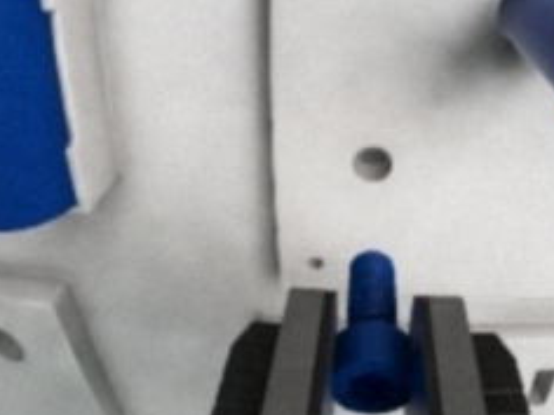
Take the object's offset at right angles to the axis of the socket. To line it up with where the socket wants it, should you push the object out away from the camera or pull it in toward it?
Pull in
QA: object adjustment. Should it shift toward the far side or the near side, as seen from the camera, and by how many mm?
Near side, 5 mm
